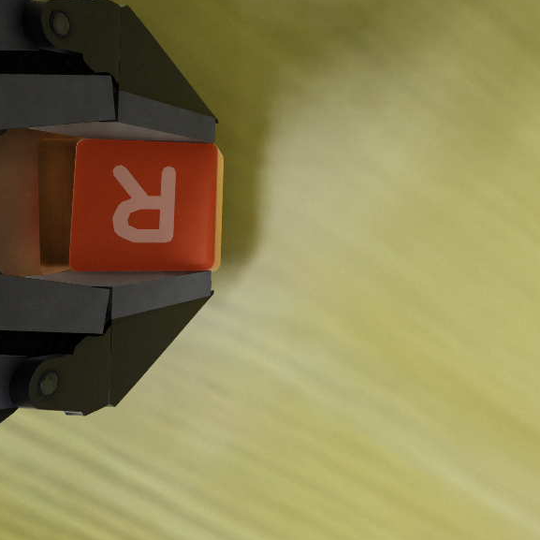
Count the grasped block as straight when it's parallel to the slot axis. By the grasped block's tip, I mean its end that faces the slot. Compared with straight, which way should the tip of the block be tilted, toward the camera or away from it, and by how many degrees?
Away from the camera, 14.6°

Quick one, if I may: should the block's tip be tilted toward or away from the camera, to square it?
Away

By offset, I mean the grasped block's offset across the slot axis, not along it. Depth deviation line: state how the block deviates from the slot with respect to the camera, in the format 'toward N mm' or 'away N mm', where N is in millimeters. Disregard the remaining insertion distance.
toward 3.3 mm

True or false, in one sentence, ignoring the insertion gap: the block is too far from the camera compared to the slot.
False, it is not too far from the camera.
